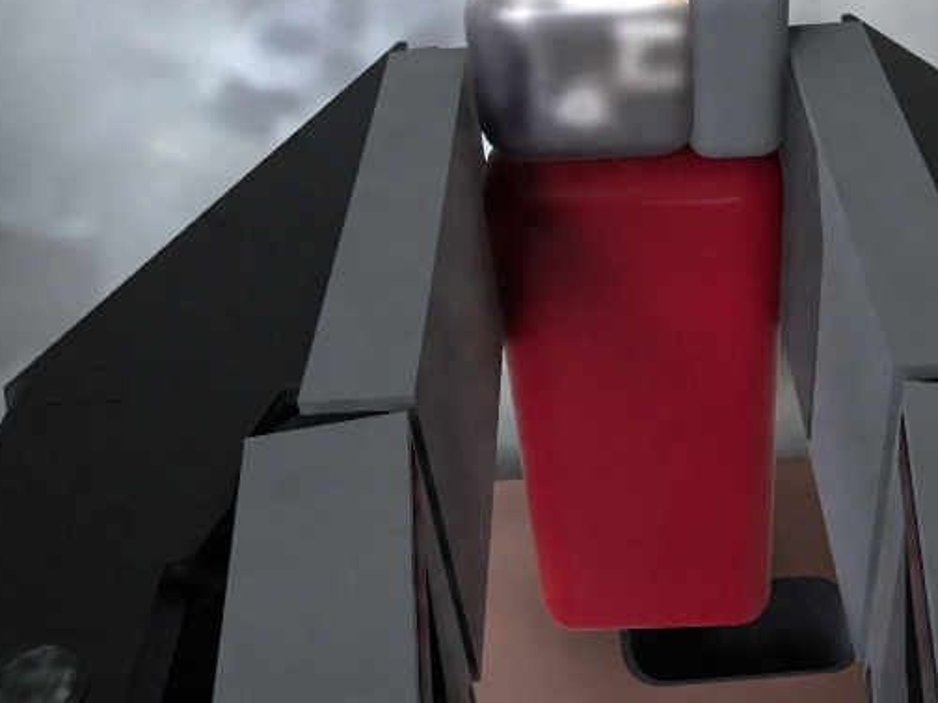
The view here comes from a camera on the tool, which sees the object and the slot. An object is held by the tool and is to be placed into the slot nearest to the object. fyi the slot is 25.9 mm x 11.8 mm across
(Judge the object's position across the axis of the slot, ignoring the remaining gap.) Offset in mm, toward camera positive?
2.7 mm

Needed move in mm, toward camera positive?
-2.7 mm

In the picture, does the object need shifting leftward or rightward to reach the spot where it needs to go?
It needs shifting rightward.

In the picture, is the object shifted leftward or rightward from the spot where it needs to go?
It's shifted leftward.

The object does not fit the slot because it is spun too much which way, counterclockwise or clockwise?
clockwise

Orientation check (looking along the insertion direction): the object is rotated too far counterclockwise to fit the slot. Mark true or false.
False

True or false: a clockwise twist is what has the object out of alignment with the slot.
True
